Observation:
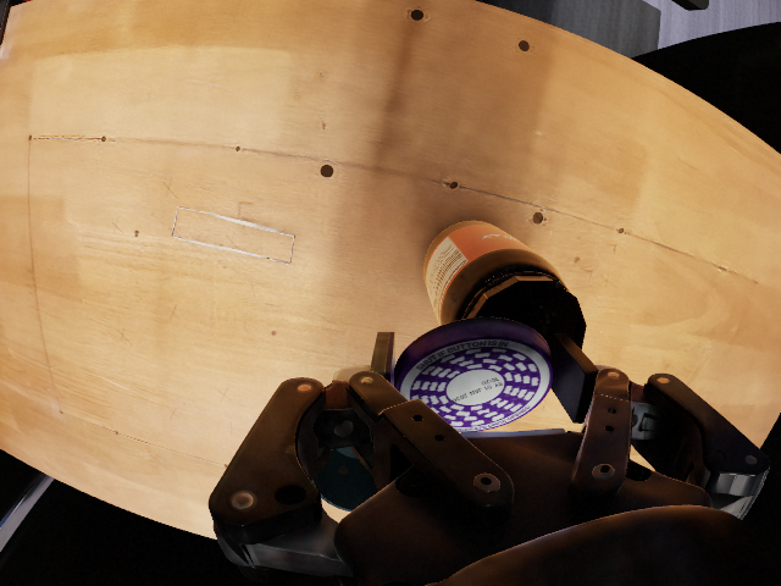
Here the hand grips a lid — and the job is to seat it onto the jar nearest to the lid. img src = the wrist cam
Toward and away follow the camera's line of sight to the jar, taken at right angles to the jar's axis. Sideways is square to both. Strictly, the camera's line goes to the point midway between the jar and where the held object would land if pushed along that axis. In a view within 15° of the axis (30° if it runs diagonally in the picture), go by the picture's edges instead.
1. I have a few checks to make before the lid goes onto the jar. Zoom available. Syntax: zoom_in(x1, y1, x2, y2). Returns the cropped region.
zoom_in(160, 116, 630, 586)
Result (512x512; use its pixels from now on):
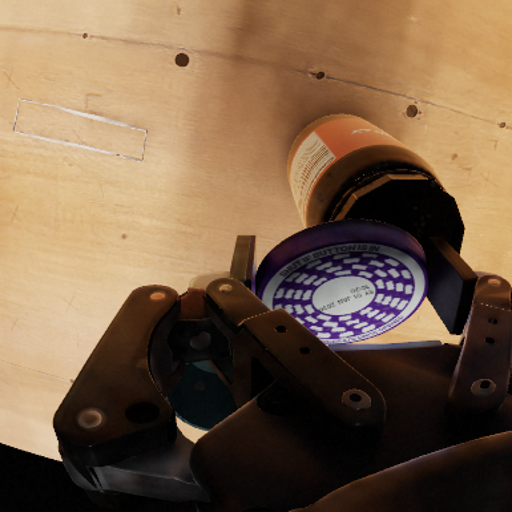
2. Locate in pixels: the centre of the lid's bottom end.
(341, 282)
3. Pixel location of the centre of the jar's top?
(400, 246)
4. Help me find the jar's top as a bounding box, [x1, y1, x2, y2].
[331, 178, 463, 307]
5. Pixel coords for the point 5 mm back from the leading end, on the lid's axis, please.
(343, 292)
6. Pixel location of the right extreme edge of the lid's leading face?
(423, 250)
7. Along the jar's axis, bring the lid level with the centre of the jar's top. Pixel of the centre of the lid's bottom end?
(335, 266)
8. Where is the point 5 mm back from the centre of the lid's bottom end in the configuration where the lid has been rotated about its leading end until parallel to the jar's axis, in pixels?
(344, 288)
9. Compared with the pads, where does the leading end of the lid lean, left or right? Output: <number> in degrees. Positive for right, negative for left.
-0.4
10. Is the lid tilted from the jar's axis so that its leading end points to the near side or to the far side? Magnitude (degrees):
16.2 degrees to the near side
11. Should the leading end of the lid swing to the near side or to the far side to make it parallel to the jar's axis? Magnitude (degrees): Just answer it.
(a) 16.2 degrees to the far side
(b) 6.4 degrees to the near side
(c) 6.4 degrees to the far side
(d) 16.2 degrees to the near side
a
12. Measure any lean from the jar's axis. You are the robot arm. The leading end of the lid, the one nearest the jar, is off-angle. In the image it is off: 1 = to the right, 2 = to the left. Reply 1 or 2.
1
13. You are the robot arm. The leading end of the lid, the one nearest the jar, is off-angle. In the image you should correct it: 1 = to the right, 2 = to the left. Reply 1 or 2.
2
